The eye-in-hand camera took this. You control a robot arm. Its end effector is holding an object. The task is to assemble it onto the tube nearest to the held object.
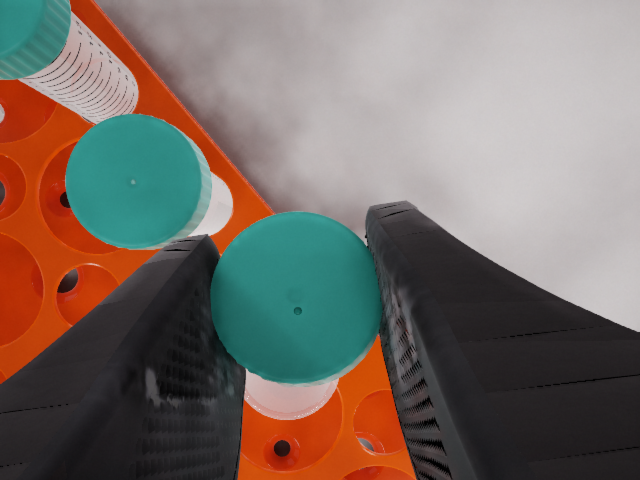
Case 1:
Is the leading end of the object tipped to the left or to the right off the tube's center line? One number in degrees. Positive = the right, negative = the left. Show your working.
Leading end at [303, 305]
10 mm back along its center line: [295, 294]
If it were straight, that would be at [303, 314]
The difference has a component of 8.0 px to the left
At about 8.37 px/mm, that's 8.0 / 8.37 = 1.0 mm
Its back end leans asin(1.0 / 10) = 6° that way, so its leading end points to the right
Final answer: 6
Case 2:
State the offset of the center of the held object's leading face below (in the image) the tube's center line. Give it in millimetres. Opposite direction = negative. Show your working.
Leading end at [303, 305], tube at [287, 367]
Gap along the axis ≈ 13.3 mm
Pushed straight on, it lands at [302, 296]
Its miss has a component of 70.4 px toward the top of the picture
Scale that way ≈ 6.4 px/mm
Offset = 70.4 / 6.4 = 11.0 mm
Final answer: -11.0
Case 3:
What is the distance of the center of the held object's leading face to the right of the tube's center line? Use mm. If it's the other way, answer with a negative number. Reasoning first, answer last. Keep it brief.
Leading end at [303, 305], tube at [287, 367]
Gap along the axis ≈ 13.3 mm
Pushed straight on, it lands at [302, 296]
Its miss has a component of 15.6 px to the right
Scale that way ≈ 6.4 px/mm
Offset = 15.6 / 6.4 = 2.4 mm
Final answer: 2.4
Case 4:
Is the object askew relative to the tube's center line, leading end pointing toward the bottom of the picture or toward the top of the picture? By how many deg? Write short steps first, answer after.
Leading end at [303, 305]
10 mm back along its center line: [295, 294]
If it were straight, that would be at [303, 314]
The difference has a component of 19.8 px toward the top of the picture
At about 8.36 px/mm, that's 19.8 / 8.36 = 2.4 mm
Its back end leans asin(2.4 / 10) = 14° that way, so its leading end points toward the bottom of the picture
Final answer: 14° down
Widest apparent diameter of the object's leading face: 160 px
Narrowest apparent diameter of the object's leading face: 156 px
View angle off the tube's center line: 12°
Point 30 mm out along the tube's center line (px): [281, 423]
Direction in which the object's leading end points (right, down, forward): [0.07, 0.23, 0.97]
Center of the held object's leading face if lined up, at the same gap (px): [285, 387]
